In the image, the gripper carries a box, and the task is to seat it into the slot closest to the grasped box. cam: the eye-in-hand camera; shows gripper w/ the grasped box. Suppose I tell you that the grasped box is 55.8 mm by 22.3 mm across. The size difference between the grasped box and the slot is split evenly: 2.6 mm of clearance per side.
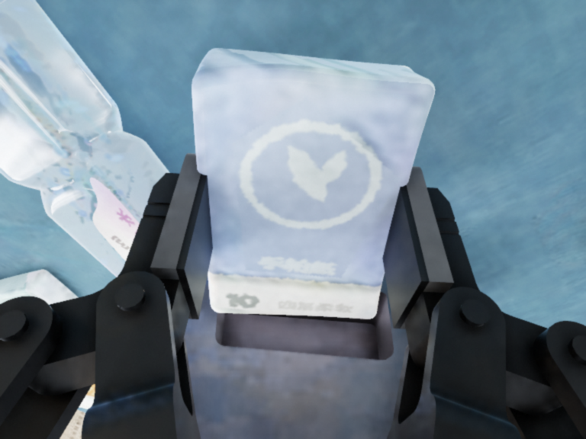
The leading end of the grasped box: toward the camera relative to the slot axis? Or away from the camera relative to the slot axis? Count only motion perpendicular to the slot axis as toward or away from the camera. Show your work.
Leading end at x=291, y=295, slot at x=302, y=317
Gap along the axis ≈ 6.8 mm
Pushed straight in, it lands at x=290, y=306
Its miss has a component of 8.8 px away from the camera
Scale that way ≈ 2.4 px/mm
Offset = 8.8 / 2.4 = 3.7 mm
So: Away

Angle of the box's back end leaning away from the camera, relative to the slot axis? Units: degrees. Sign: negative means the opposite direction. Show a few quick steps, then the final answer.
If it were straight, the box would be seen about 38° from end-on
It's seen about 44° from end-on
Its back end leans 44 - 38 = 6° away from the camera, so its leading end points toward the camera
So: 6

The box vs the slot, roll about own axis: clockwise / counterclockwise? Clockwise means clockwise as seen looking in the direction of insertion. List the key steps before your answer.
Across its leading end, its midline runs from x=212, y=291 to x=369, y=299
Matched to the slot, that would run from x=213, y=288 to x=369, y=301
So it's rolled about 2° counterclockwise
So: Counterclockwise

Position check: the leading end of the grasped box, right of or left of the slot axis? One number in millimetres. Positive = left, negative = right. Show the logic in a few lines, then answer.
Leading end at x=291, y=295, slot at x=302, y=317
Gap along the axis ≈ 6.8 mm
Pushed straight in, it lands at x=290, y=306
Its miss has a component of 13.1 px left
Scale that way ≈ 2.87 px/mm
Offset = 13.1 / 2.87 = 4.6 mm
So: 4.6

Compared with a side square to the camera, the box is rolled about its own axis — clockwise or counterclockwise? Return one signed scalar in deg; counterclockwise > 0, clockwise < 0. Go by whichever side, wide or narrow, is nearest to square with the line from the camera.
3
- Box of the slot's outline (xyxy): [215, 280, 393, 359]
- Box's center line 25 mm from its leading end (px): x=296, y=236
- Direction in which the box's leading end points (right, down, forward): [-0.06, 0.82, 0.57]
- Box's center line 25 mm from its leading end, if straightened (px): x=296, y=242
